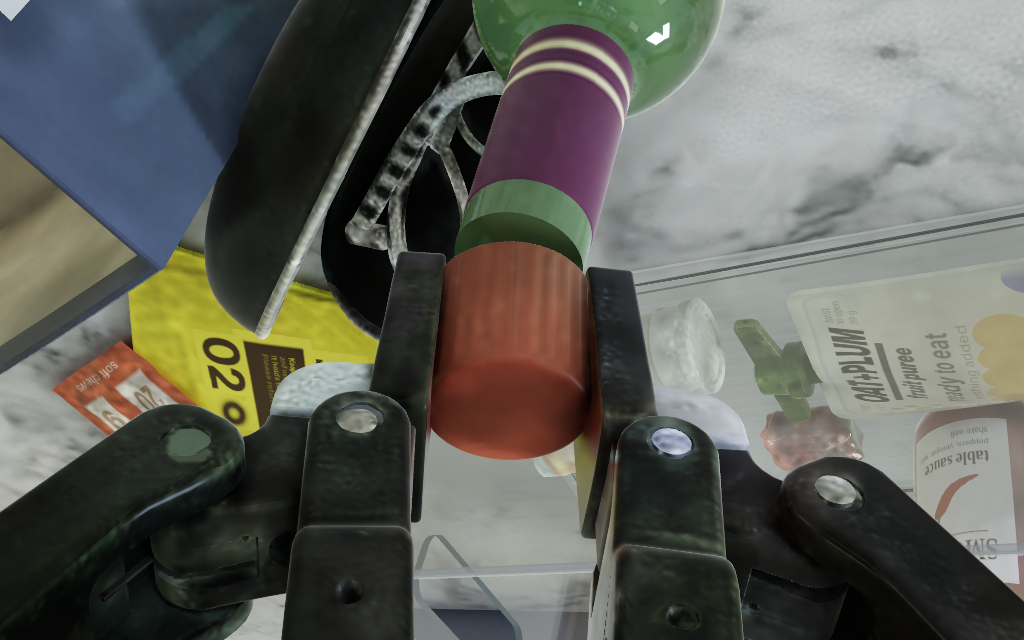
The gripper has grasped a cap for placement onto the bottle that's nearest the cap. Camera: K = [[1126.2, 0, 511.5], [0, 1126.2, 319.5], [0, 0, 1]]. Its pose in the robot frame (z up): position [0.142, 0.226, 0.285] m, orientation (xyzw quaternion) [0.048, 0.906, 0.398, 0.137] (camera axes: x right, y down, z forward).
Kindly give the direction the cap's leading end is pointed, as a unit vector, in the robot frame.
[0.18, -0.02, -0.98]
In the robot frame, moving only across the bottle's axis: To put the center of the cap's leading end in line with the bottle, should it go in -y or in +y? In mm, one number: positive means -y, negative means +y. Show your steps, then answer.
Move right ≈ -0.7 mm, along [-0.92, 0.38, 0.00]
Move away from the camera ≈ 1.8 mm, along [0.38, 0.92, 0.00]
y: -0.7 × 0.38 + 1.8 × 0.92 = 1.4 mm
Answer: -1.4
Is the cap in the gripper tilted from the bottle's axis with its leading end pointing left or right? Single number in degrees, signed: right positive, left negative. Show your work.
Leading end at (511, 298)
20 mm back along its center line: (506, 403)
If it were straight, that would be at (481, 402)
The difference has a component of 24.6 px right
At about 7.26 px/mm, that's 24.6 / 7.26 = 3.4 mm
Its tail end leans asin(3.4 / 20) = 10° that way, so its leading end points left
Answer: -10
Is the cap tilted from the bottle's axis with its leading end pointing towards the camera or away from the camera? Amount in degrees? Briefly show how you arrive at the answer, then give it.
If it were straight, the cap would be seen about 49° from end-on
It's seen about 47° from end-on
Its tail end leans 49 - 47 = 2° towards the camera, so its leading end points away from the camera
Answer: away, 2°
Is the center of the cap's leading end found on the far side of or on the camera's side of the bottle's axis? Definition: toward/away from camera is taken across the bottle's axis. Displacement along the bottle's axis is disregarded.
camera's side
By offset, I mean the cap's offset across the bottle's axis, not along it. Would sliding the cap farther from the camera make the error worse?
No
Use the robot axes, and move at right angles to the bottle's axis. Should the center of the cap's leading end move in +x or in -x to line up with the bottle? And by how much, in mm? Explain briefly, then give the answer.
Move right ≈ -0.7 mm, along [-0.92, 0.38, 0.00]
Move away from the camera ≈ 1.8 mm, along [0.38, 0.92, 0.00]
x: -0.7 × -0.92 + 1.8 × 0.38 = 1.3 mm
Answer: +x, 1.3 mm
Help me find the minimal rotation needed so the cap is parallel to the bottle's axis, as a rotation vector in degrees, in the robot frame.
[1, 10, 0]
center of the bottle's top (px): (518, 261)
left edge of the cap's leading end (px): (432, 285)
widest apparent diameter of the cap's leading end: 160 px
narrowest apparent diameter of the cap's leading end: 110 px
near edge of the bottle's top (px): (531, 215)
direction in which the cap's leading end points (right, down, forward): [0.03, -0.74, 0.67]
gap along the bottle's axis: 9.2 mm
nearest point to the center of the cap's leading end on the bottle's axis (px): (505, 304)
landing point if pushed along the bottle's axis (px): (524, 255)
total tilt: 10°
